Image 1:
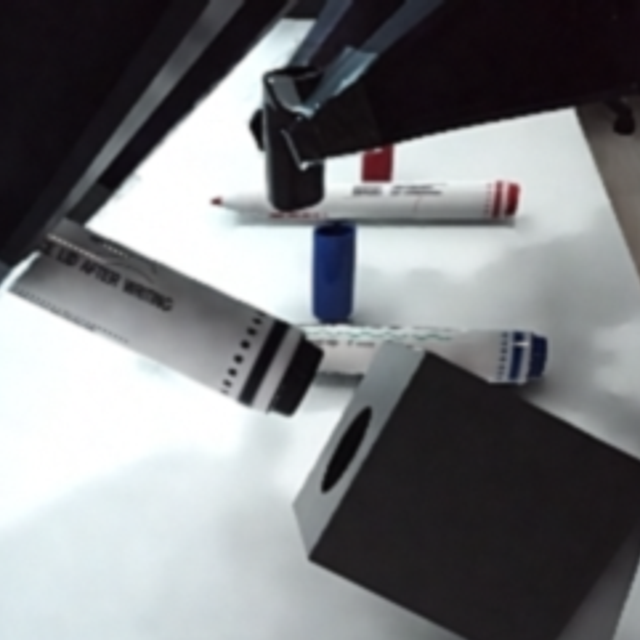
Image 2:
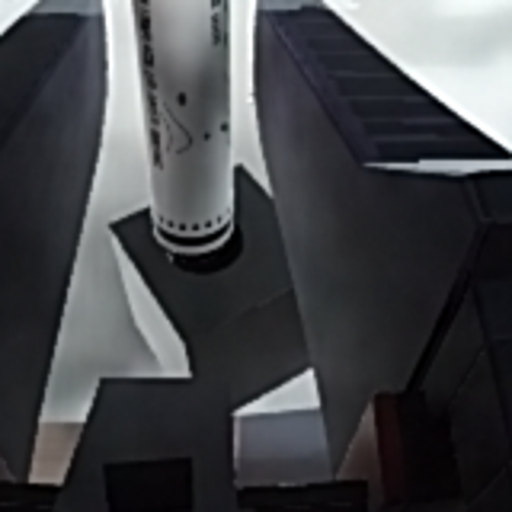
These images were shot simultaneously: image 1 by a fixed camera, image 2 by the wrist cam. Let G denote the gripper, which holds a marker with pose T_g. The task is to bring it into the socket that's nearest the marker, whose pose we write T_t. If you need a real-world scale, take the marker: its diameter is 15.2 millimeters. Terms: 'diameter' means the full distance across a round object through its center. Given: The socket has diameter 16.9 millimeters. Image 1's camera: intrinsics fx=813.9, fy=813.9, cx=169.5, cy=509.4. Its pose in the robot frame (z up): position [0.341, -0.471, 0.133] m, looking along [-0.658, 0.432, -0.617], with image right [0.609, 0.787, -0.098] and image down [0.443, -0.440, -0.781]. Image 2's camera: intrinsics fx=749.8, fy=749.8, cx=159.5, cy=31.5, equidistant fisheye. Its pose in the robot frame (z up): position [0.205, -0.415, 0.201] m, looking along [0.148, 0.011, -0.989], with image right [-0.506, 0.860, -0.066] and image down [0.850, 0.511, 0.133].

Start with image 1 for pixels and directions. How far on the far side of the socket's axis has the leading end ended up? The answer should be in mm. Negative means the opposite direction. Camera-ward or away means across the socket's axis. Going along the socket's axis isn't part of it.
-5.9

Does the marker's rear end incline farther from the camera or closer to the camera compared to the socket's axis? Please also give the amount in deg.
Farther, 5°

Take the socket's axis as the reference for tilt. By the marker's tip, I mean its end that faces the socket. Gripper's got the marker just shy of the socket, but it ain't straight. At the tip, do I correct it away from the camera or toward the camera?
Away

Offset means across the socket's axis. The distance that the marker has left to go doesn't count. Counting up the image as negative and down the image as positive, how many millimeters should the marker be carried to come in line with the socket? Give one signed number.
+6.7 mm

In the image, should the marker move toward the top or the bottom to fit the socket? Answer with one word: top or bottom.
bottom
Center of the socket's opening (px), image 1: [345, 449]
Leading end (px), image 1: [308, 385]
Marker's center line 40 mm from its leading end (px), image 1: [90, 281]
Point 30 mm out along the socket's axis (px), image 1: [191, 371]
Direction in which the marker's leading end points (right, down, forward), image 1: [0.90, 0.44, -0.04]
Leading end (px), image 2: [193, 241]
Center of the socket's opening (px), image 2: [204, 243]
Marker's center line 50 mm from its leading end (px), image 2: [181, 22]
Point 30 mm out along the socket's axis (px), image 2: [191, 144]
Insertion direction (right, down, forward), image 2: [0.13, 0.81, 0.57]
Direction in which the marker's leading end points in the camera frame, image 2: [0.06, 0.85, 0.52]
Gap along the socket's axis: 11.8 mm
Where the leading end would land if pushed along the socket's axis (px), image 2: [199, 276]
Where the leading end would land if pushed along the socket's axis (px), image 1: [371, 417]

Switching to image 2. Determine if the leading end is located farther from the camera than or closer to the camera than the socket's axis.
Closer
